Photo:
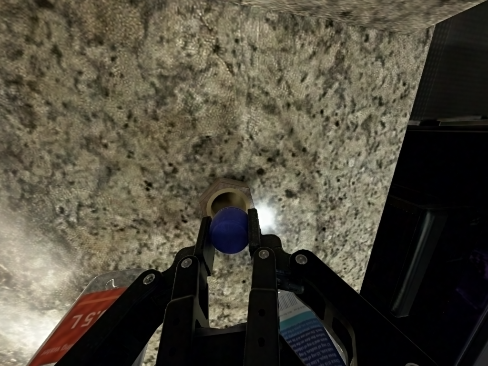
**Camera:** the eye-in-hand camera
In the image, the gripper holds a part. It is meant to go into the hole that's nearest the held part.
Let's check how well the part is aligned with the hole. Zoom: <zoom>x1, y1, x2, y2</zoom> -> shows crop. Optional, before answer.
<zoom>170, 170, 270, 270</zoom>
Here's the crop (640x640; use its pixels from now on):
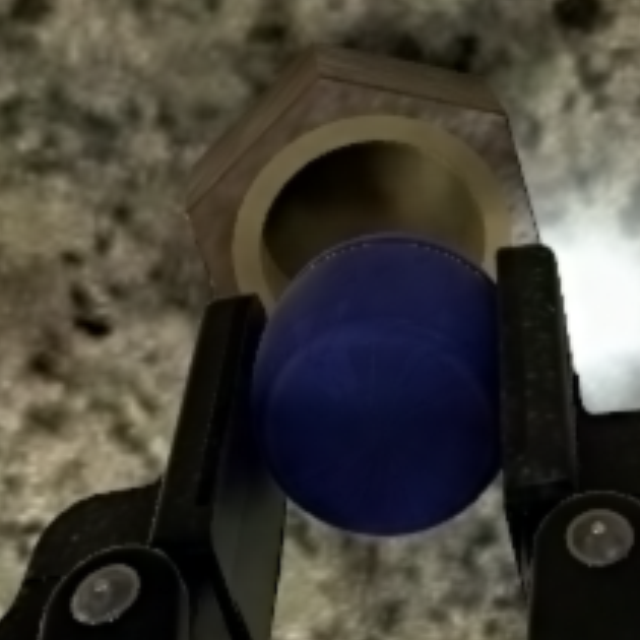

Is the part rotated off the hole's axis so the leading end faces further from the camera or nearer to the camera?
further

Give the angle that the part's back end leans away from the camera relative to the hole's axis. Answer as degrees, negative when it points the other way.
-4

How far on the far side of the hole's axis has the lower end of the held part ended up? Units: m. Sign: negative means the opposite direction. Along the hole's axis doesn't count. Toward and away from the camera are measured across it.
0.0017

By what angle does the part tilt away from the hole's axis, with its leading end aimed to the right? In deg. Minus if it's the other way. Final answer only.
10

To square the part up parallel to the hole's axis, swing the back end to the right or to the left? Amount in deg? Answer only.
10 degrees right
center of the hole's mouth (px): (374, 247)
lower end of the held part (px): (395, 339)
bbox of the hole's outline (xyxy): [259, 140, 485, 348]
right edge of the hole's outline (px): (484, 220)
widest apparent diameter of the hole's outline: 228 px
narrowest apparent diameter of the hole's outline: 205 px
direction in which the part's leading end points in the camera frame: [0.00, -0.26, 0.97]
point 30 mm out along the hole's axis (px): (399, 352)
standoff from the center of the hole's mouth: 0.0240 m
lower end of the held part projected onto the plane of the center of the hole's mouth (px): (377, 257)
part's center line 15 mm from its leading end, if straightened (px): (411, 405)
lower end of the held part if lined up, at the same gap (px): (393, 327)
